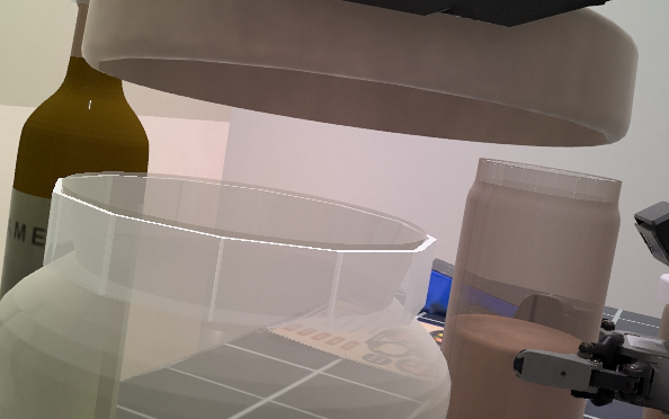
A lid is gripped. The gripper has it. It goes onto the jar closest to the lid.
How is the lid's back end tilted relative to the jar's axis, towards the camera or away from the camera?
away
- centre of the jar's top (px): (246, 207)
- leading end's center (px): (347, 108)
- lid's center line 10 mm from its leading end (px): (354, 59)
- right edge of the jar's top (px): (434, 236)
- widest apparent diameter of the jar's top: 382 px
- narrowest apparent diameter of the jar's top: 53 px
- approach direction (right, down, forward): [-0.15, 0.98, 0.10]
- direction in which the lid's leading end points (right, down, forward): [-0.15, 0.99, 0.01]
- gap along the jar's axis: 23 mm
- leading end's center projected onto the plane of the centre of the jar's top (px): (329, 220)
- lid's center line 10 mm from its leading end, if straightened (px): (355, 59)
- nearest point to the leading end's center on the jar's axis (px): (262, 95)
